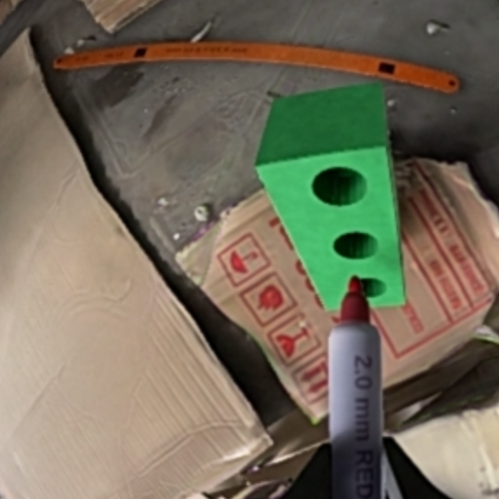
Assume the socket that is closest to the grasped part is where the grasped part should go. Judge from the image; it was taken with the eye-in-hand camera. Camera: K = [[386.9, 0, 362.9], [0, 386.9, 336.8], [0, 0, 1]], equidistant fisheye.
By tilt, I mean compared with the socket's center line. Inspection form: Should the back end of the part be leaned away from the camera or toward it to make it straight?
The back end should be leaned 15° toward the camera.
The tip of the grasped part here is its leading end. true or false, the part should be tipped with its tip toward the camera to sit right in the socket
false
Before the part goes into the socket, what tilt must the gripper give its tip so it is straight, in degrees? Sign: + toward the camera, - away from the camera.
-15°
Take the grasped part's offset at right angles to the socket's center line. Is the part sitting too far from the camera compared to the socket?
Yes
